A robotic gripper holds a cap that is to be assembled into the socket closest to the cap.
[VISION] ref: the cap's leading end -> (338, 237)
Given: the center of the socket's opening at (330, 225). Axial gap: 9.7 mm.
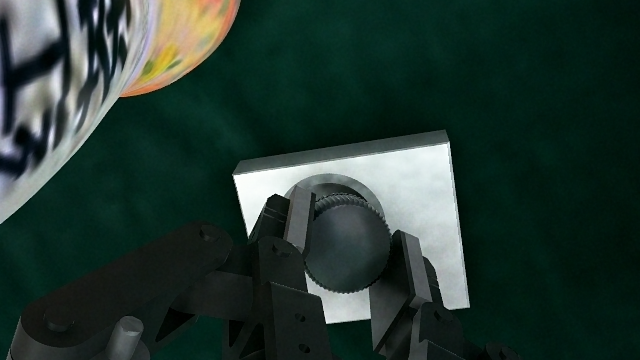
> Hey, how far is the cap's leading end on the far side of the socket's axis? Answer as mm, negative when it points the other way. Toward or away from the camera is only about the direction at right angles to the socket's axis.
0
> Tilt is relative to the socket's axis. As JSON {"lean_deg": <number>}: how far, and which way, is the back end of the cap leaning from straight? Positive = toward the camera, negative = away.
{"lean_deg": 17}
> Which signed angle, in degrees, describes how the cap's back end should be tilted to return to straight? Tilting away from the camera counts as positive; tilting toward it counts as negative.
+17°
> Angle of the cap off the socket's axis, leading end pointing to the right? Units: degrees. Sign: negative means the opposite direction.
-10
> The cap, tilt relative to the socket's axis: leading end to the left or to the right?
left
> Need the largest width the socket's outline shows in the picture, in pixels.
90 px
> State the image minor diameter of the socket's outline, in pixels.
81 px
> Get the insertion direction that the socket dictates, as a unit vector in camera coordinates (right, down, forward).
[0.08, -0.36, 0.93]
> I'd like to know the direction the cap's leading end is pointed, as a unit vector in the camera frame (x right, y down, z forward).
[-0.12, -0.10, 0.99]
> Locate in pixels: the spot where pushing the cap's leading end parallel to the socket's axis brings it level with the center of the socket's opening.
(340, 225)
